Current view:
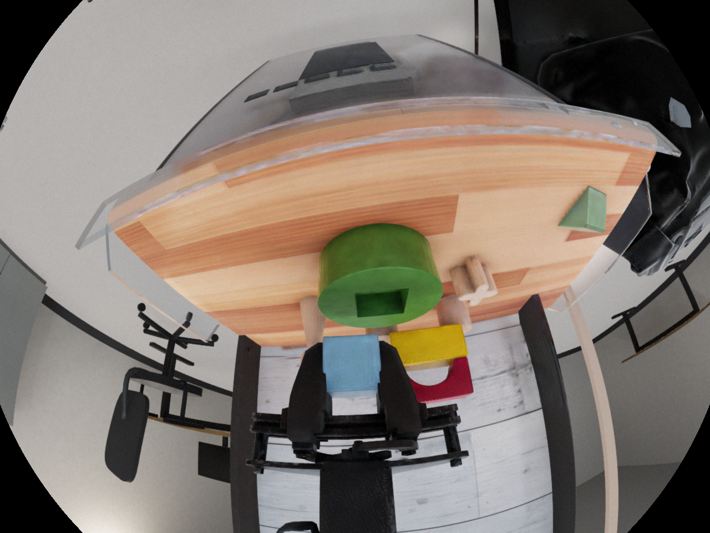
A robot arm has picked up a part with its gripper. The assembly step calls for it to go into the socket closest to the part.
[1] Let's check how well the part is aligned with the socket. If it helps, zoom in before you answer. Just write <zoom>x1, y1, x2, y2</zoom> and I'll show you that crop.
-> <zoom>200, 260, 420, 480</zoom>
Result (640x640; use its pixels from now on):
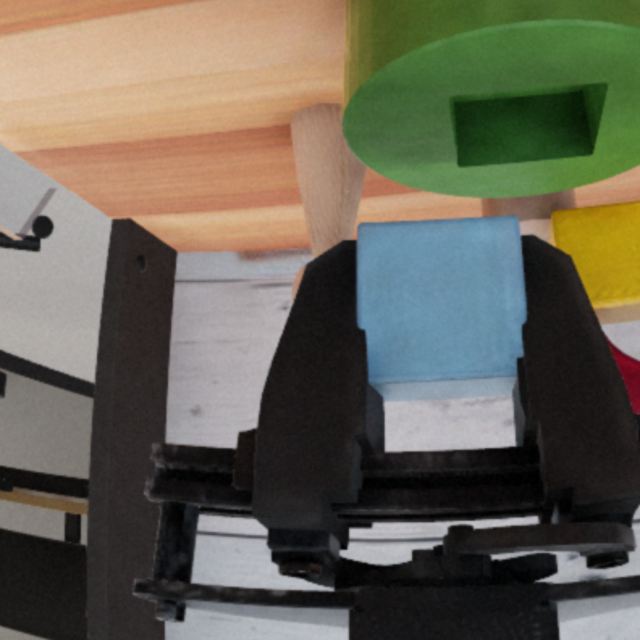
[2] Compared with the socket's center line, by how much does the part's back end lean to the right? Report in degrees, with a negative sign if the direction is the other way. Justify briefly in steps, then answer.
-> Leading end at (441, 244)
20 mm back along its center line: (445, 344)
If it were straight, that would be at (447, 344)
The difference has a component of 1.5 px to the left
At about 5.44 px/mm, that's 1.5 / 5.44 = 0.3 mm
Its back end leans asin(0.3 / 20) = 1° that way, so its leading end points to the right
Answer: -1
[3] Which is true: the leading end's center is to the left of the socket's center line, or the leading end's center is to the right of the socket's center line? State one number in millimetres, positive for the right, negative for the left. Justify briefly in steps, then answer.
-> Leading end at (441, 244), socket at (527, 129)
Gap along the axis ≈ 25.2 mm
Pushed straight in, it lands at (435, 130)
Its miss has a component of 92.3 px to the left
Scale that way ≈ 4.78 px/mm
Offset = 92.3 / 4.78 = 19.3 mm
Answer: -19.3
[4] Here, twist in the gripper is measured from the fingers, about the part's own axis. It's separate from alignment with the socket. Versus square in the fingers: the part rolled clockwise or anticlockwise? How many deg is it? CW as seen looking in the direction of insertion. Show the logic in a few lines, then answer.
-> Across its leading end, its midline runs from (367, 247) to (515, 240)
Square in the fingers, that would run from (367, 247) to (515, 240)
So it's rolled about 0°
Answer: 0 degrees
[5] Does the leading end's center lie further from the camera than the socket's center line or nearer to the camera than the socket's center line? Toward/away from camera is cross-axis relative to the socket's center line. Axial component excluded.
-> nearer
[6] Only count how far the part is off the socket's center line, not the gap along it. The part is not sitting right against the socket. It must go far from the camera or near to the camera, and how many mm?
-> Far from the camera, by 3.1 mm.
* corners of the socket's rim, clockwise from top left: (448, 96), (608, 82), (592, 155), (458, 167)
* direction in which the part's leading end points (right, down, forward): [-0.04, -0.81, 0.58]
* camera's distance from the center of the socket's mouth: 16.2 cm
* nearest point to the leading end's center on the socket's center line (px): (540, 241)
